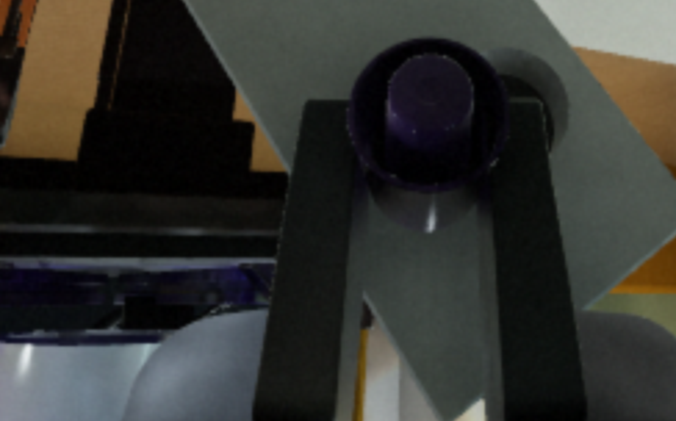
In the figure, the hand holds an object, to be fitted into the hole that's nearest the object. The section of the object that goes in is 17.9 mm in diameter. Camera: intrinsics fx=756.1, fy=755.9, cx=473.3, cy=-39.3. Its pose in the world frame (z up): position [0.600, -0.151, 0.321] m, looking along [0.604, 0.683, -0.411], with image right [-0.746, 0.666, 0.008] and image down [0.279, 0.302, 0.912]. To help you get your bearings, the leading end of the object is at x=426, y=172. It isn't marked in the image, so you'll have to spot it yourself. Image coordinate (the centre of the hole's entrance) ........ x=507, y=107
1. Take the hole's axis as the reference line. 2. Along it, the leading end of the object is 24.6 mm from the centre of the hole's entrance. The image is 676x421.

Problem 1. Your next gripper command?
Swing the object's back end 8 deg toward the bottom of the picture, pivoting on its leading end. Shift the object 14 mm right and 15 mm toward the top of the picture. Then slide it straight in.

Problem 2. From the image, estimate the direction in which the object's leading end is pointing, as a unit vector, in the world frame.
[0.71, 0.69, 0.14]

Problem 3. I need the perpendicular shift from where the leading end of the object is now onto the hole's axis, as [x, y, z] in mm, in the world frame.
[-10.1, 10.2, -15.1]

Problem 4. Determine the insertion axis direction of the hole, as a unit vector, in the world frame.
[0.71, 0.70, 0.00]

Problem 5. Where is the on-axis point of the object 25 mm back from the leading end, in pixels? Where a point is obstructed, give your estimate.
x=430, y=106

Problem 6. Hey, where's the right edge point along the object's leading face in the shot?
x=484, y=172

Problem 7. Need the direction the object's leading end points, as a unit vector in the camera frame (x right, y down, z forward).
[-0.07, 0.53, 0.84]

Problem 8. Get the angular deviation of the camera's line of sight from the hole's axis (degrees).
15 deg

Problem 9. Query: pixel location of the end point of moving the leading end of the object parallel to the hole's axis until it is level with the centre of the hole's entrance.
x=425, y=194
